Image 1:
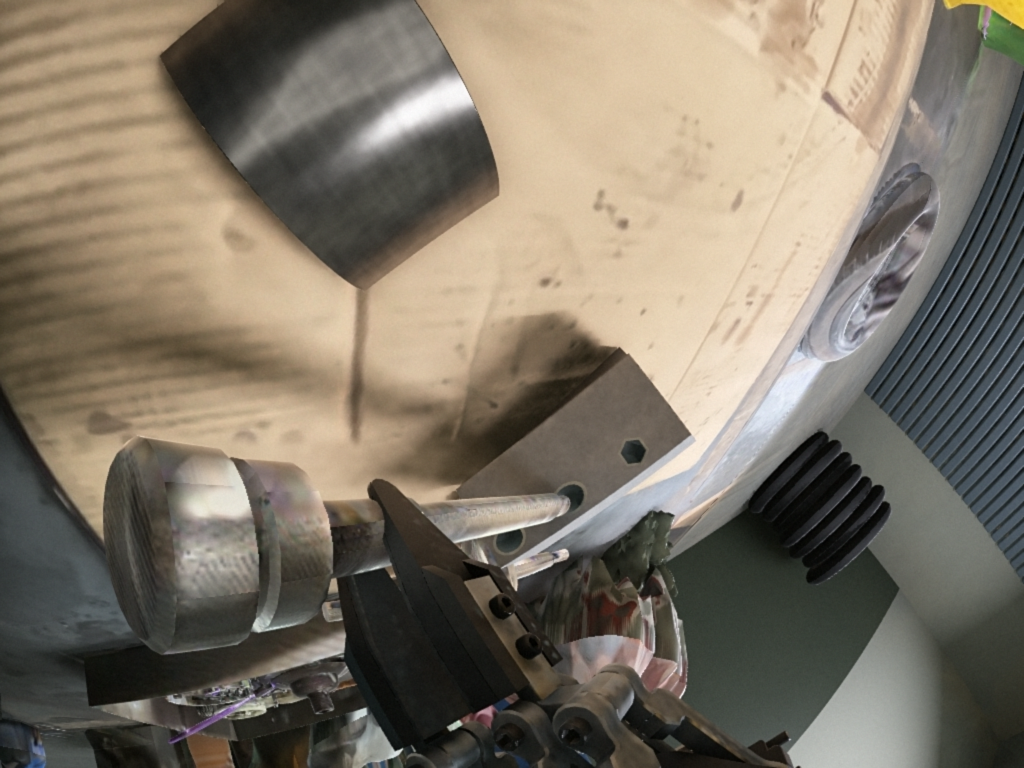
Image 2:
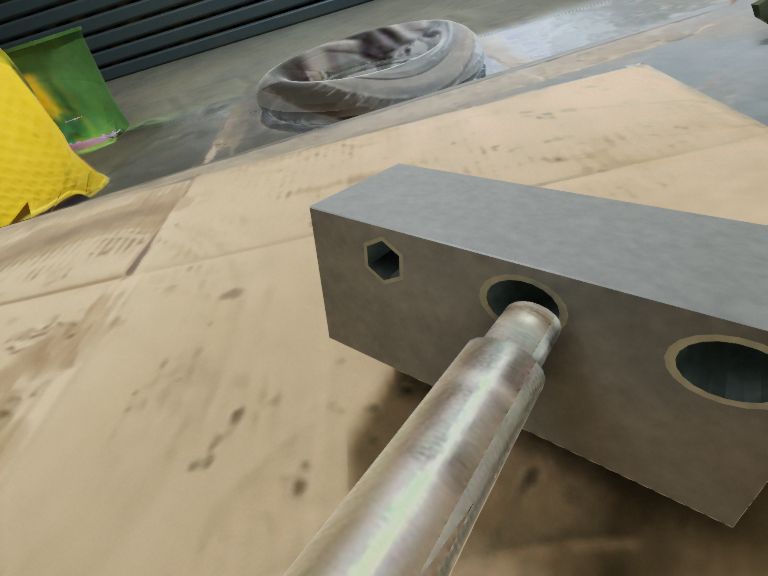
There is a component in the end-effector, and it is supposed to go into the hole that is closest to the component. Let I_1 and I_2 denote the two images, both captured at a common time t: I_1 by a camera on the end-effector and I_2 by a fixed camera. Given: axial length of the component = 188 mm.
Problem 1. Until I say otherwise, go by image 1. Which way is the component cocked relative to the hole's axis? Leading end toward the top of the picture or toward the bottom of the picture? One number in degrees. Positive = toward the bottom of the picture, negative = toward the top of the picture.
0

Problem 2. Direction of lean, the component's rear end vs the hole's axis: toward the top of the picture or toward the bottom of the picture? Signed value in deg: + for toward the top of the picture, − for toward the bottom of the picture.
0

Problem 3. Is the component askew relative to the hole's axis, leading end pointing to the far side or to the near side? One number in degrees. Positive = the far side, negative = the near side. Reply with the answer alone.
-1

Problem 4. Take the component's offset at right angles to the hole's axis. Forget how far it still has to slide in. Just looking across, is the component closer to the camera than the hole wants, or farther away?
farther away

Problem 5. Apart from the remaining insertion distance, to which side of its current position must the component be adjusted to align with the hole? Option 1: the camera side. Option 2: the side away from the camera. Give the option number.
1
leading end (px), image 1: (559, 505)
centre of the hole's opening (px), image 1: (568, 498)
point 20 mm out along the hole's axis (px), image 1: (554, 501)
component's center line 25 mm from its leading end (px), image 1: (538, 509)
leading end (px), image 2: (532, 319)
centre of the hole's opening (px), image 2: (521, 305)
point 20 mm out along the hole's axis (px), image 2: (483, 354)
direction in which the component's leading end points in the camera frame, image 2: [0.58, -0.48, 0.66]
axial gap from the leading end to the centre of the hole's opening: 5.0 mm
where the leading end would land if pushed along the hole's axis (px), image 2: (540, 308)
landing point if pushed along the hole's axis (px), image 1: (562, 505)

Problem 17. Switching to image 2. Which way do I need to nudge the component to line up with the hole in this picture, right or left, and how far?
Left, 3.8 mm

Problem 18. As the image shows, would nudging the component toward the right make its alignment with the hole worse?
Yes
